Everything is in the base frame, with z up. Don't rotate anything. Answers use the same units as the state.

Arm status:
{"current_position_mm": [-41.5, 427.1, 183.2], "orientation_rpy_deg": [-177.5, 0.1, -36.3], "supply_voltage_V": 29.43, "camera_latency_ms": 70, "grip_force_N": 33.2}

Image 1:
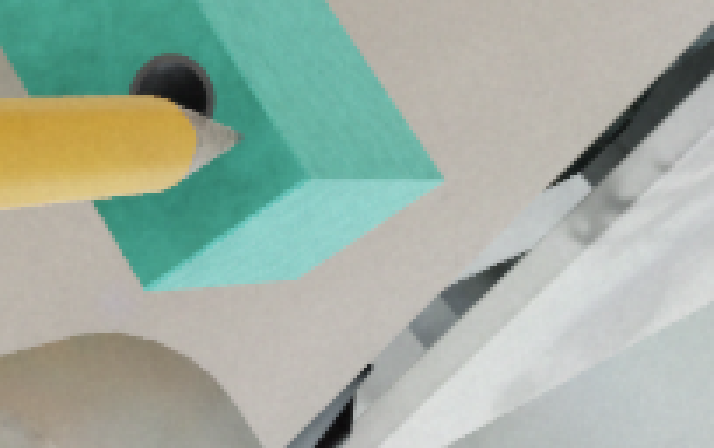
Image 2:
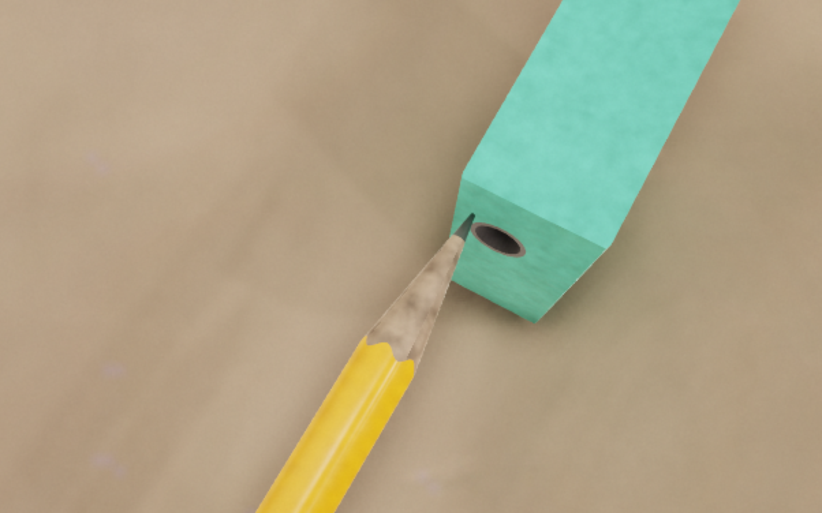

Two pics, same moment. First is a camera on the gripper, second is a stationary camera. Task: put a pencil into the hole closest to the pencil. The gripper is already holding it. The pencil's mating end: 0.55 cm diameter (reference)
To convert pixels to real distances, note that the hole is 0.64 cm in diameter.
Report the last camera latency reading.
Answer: 70 ms
